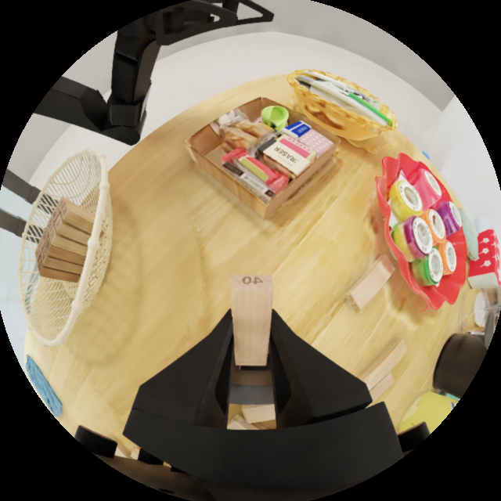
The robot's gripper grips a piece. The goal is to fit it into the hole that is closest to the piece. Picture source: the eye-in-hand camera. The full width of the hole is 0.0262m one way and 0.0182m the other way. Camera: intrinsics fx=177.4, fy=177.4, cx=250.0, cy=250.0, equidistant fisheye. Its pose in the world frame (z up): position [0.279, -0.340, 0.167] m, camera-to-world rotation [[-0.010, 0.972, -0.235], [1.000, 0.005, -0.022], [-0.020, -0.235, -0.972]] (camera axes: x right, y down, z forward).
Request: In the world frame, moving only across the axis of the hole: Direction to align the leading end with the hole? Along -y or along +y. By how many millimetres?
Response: +y, 4.8 mm

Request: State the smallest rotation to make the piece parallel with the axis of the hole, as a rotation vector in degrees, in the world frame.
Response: [0, -8, 0]

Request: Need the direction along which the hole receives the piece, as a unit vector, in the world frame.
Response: [0.92, 0.00, -0.40]

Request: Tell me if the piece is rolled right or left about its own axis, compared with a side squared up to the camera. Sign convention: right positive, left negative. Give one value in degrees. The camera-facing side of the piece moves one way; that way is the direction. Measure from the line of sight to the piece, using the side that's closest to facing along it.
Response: 0

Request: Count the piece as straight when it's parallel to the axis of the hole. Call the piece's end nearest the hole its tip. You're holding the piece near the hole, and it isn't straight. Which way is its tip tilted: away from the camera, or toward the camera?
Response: away

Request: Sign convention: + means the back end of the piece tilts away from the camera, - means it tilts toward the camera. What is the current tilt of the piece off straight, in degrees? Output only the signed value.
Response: -8

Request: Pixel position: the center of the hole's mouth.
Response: (257, 361)

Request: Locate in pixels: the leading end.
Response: (251, 359)

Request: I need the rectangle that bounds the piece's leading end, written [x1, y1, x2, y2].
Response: [235, 351, 266, 366]

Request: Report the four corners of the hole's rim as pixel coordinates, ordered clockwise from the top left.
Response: (240, 353), (274, 353), (276, 369), (239, 369)

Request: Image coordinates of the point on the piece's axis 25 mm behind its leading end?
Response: (251, 336)

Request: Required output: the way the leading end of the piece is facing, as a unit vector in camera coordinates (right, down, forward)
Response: [-0.01, 0.95, 0.31]

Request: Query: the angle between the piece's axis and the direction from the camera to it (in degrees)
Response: 37°

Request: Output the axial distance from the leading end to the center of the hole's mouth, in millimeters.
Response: 3.8 mm

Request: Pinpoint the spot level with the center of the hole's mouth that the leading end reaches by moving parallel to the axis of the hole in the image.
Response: (251, 362)

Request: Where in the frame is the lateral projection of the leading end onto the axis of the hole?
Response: (257, 358)
